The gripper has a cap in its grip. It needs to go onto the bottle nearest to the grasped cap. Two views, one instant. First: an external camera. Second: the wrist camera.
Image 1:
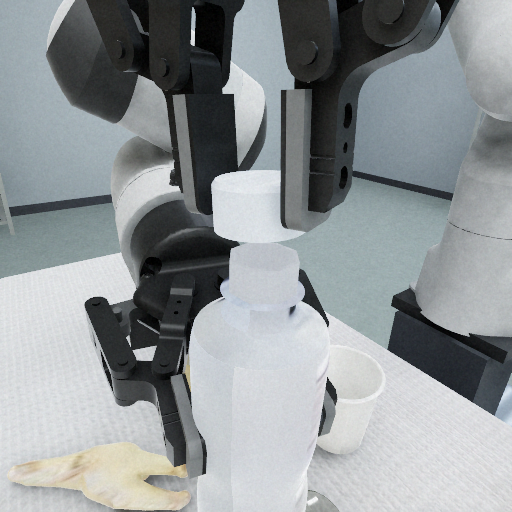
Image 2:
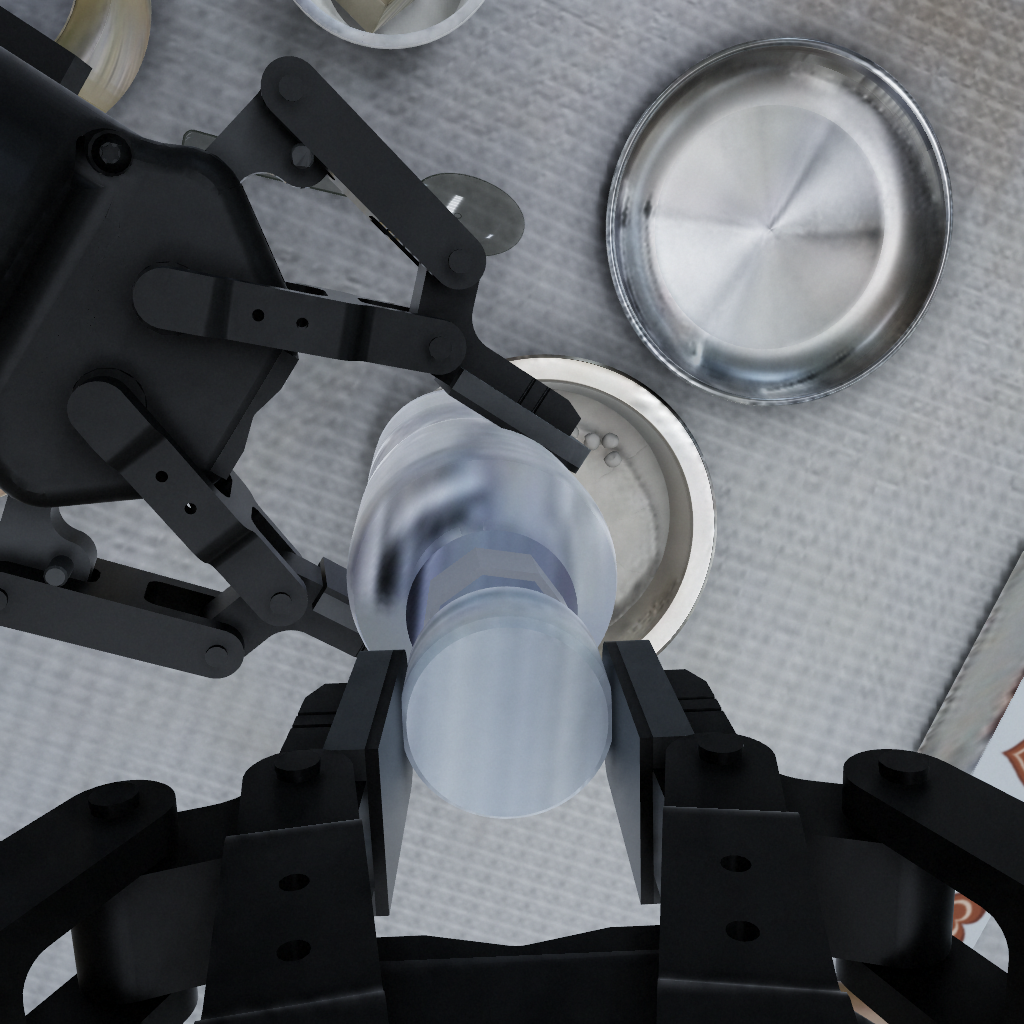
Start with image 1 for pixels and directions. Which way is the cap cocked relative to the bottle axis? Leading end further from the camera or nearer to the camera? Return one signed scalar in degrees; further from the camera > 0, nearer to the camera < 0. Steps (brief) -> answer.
If it were straight, the cap would be seen about 70° from end-on
It's seen about 72° from end-on
Its rear end leans 72 - 70 = 2° further from the camera, so its leading end points nearer to the camera
Final answer: -2
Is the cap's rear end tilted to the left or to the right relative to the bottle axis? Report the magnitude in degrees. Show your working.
Leading end at [260, 227]
10 mm back along its center line: [260, 198]
If it were straight, that would be at [261, 198]
The difference has a component of 1.6 px to the left
At about 3.06 px/mm, that's 1.6 / 3.06 = 0.5 mm
Its rear end leans asin(0.5 / 10) = 3° that way, so its leading end points to the right
Final answer: Left, 3°
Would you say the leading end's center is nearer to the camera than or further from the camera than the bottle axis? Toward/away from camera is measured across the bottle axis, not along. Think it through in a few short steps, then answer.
Image 1: leading end at [260, 227], bottle at [264, 254]
Image 2: leading end at [505, 681], bottle at [498, 638]
Let g be the gap along the axis, d the offset away from image 1's camera, and s the offset to the right in image 1
s ≈ -1.7 mm
In image 1 it looks 9.3 mm out along the axis: 0.91 g + 0.4 d = 9.3
In image 2 it looks 6.8 mm out along the axis: 0.33 g - 0.88 d - 0.33 s = 6.8
Solving: g = 11.4 mm, d = -2.8 mm
Final answer: Nearer
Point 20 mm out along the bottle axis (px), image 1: [266, 200]
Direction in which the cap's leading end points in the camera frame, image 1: [0.02, 0.93, 0.38]
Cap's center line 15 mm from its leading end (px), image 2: [507, 719]
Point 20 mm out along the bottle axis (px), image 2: [508, 681]
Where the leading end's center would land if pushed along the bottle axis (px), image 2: [499, 656]
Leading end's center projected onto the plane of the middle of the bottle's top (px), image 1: [259, 257]
